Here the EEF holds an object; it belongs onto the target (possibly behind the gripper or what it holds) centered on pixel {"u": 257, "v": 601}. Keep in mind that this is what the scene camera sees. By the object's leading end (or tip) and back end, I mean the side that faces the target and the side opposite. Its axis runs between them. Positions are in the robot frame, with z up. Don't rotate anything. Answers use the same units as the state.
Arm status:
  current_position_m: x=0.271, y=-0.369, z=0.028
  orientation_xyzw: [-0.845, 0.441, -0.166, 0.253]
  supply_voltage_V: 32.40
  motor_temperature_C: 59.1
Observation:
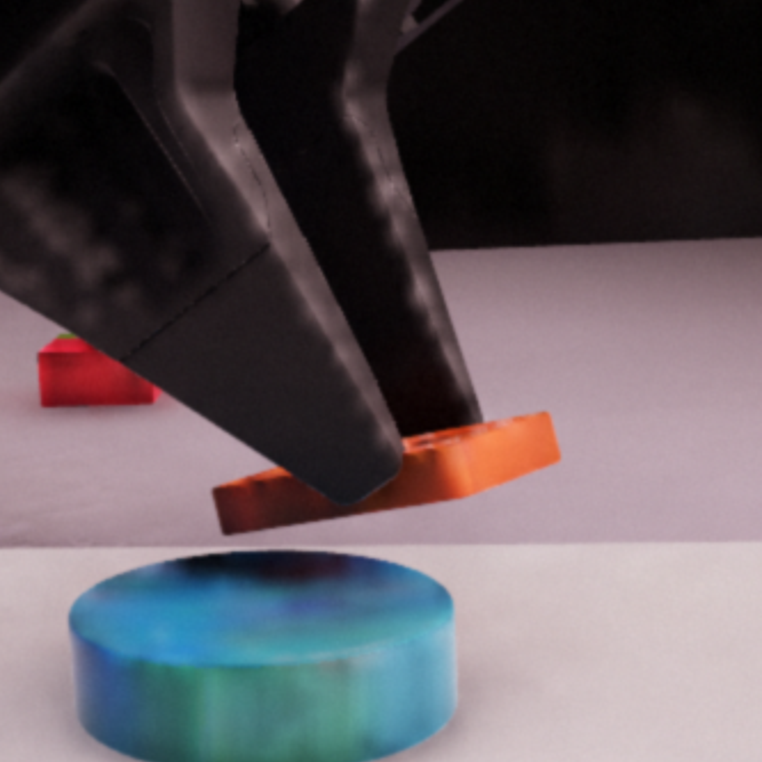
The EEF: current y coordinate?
-0.369
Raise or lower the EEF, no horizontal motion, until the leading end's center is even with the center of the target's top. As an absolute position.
x=0.271, y=-0.369, z=0.018
